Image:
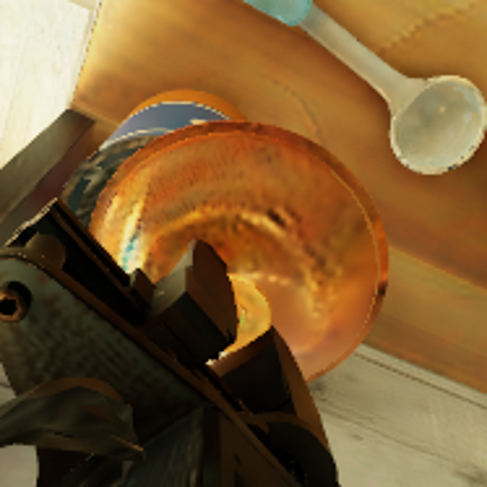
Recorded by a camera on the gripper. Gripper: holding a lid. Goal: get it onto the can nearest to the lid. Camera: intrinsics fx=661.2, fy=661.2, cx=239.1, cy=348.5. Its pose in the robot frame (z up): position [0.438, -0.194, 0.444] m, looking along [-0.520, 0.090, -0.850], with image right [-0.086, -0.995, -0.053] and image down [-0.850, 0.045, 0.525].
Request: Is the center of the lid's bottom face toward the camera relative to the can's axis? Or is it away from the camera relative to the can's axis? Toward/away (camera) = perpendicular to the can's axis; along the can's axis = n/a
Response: Toward
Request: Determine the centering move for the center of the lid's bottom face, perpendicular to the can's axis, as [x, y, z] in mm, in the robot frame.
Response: [-0.3, 25.7, 0.0]
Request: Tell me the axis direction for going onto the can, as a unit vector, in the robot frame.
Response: [0.00, 0.00, -1.00]
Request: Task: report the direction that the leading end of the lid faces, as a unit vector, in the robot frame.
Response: [0.01, -0.02, -1.00]
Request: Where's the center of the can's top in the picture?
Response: [159, 244]
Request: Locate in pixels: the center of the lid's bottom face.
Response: [235, 274]
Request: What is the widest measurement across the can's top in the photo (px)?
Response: 216
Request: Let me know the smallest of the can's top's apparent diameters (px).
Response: 193
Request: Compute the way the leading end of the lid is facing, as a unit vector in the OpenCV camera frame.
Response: [0.08, -0.54, 0.84]
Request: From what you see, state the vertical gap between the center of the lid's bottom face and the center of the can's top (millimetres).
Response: 25.6
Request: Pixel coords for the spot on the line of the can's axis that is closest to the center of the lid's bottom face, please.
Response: [145, 280]
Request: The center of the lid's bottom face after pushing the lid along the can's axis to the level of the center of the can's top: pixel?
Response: [240, 239]
